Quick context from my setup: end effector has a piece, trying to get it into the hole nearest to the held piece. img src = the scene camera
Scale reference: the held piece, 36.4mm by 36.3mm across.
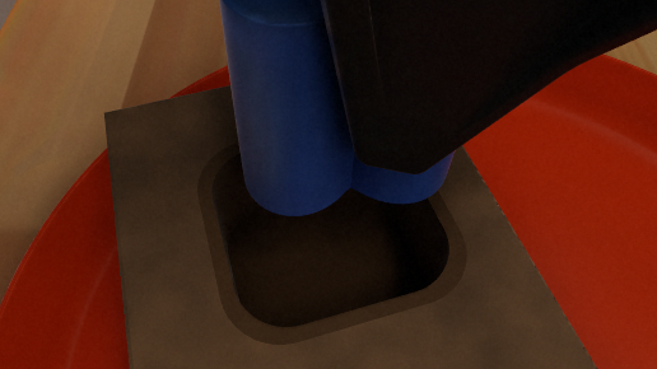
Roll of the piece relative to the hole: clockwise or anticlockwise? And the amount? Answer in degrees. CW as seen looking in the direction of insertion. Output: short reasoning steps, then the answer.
Across its bottom, its midline runs from (240, 139) to (431, 120)
Matched to the hole, that would run from (242, 150) to (427, 110)
So it's rolled about 9° clockwise
=> clockwise, 9°
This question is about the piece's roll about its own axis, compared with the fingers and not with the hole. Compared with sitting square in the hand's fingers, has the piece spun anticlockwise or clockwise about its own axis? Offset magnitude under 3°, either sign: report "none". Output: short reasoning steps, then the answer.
Across its bottom, its midline runs from (240, 139) to (431, 120)
Square in the fingers, that would run from (241, 146) to (429, 113)
So it's rolled about 6° clockwise
=> clockwise
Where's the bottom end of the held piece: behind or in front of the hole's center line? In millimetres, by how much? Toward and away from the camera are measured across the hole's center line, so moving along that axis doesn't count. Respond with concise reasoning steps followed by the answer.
Bottom at (337, 129), hole at (325, 214)
Gap along the axis ≈ 5.4 mm
Pushed straight in, it lands at (337, 148)
Its miss has a component of 65.9 px away from the viewer
Scale that way ≈ 4.32 px/mm
Offset = 65.9 / 4.32 = 15.3 mm
=> behind, 15.3 mm
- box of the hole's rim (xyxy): [204, 117, 468, 341]
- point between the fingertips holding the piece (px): (352, 82)
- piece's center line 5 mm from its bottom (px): (338, 111)
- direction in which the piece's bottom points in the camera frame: [-0.01, 0.61, 0.79]
